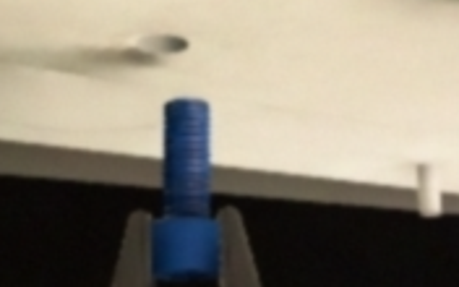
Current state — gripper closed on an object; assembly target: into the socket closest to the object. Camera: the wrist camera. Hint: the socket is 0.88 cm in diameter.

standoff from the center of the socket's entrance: 10 mm
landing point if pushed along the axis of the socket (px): [188, 50]
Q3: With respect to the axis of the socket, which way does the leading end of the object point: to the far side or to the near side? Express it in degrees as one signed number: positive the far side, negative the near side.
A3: +3
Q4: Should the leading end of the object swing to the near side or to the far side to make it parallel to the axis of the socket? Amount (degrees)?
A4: near side, 3°
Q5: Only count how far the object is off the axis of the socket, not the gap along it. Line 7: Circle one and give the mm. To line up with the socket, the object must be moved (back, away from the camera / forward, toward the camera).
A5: Forward, toward the camera, 2 mm
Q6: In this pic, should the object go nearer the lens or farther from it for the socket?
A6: Nearer
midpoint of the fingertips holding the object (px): [190, 229]
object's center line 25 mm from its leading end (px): [186, 257]
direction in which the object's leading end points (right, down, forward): [-0.02, -0.93, 0.36]
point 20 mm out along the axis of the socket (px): [158, 161]
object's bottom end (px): [187, 106]
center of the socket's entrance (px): [162, 45]
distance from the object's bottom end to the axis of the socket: 5 mm
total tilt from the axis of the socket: 3°
